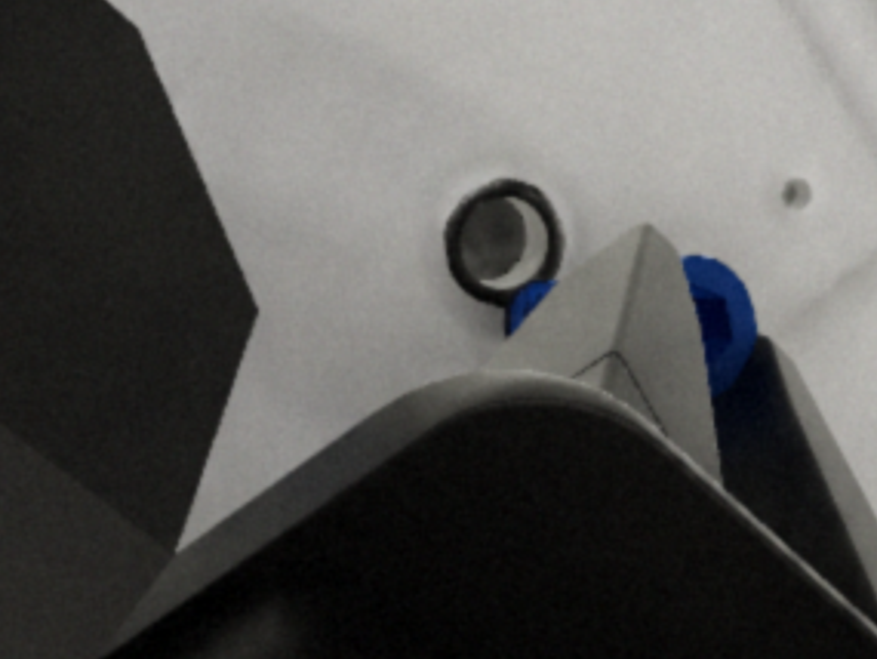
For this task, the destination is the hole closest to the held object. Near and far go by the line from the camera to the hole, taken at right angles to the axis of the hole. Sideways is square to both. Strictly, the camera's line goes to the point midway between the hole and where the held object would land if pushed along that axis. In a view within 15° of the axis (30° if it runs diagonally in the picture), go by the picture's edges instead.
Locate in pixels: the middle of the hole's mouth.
(505, 243)

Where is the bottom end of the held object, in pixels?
(537, 321)

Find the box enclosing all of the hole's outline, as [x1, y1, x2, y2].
[460, 197, 548, 288]

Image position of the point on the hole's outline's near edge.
(463, 227)

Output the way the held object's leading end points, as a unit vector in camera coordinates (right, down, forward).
[-0.55, 0.11, 0.83]

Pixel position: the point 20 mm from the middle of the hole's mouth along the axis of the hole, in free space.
(561, 259)

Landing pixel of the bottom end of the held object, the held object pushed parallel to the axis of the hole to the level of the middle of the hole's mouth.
(525, 316)

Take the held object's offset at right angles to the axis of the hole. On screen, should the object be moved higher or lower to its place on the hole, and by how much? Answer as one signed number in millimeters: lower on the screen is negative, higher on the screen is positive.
+6 mm

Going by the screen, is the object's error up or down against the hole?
The error is down on the screen.

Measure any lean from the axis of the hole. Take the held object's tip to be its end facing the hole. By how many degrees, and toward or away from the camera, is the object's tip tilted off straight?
12 degrees, toward the camera.

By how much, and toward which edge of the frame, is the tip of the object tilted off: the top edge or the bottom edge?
10° toward the bottom edge

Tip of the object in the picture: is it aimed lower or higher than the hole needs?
lower

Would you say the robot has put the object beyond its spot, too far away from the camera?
Yes
